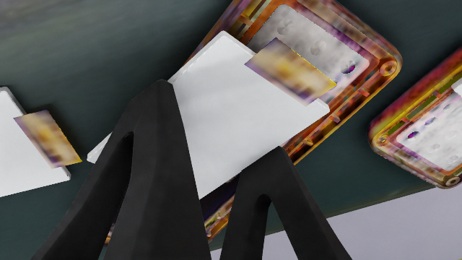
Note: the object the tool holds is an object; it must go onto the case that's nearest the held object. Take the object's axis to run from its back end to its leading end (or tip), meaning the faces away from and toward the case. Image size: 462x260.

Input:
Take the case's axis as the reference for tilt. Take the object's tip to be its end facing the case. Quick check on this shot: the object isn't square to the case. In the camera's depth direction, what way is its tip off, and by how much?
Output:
Toward the camera, 5°
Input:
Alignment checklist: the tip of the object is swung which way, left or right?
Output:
right
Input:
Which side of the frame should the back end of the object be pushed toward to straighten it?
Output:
Right
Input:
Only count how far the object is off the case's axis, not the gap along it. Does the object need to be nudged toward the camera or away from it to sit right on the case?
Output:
Away from it
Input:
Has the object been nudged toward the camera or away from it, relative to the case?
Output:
Toward it
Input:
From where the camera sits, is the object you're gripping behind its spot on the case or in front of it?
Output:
In front
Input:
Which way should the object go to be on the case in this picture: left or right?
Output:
right
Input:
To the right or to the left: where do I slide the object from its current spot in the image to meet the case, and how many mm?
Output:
To the right, 1.5 mm
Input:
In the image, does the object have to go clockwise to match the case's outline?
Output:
No.
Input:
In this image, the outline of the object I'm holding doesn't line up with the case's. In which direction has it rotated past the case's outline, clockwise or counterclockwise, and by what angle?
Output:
Clockwise, 7°.
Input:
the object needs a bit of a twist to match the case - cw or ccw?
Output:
ccw
